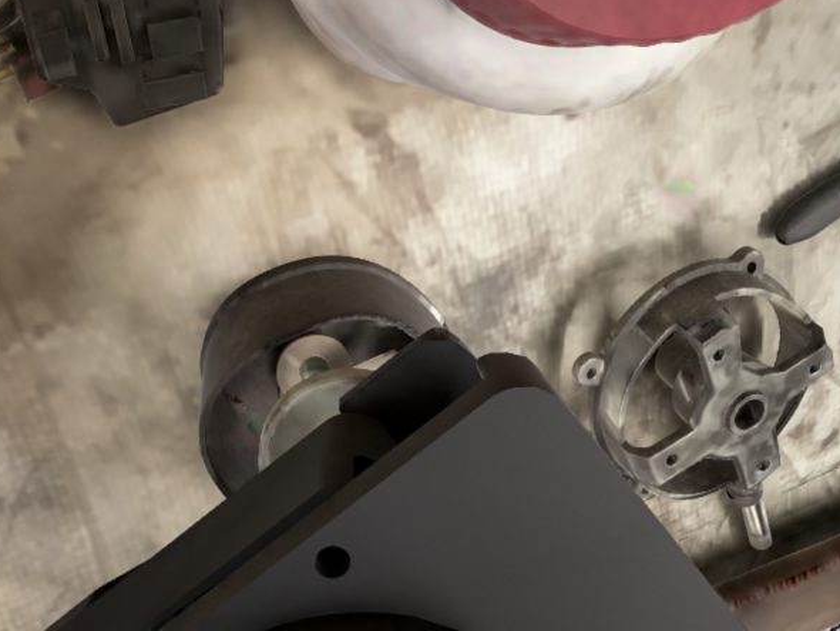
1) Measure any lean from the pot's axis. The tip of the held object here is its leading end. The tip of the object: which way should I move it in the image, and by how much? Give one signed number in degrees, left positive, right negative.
9°
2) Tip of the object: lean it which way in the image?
Left
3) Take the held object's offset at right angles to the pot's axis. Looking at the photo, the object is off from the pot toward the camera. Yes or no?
Yes
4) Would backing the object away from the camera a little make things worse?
No
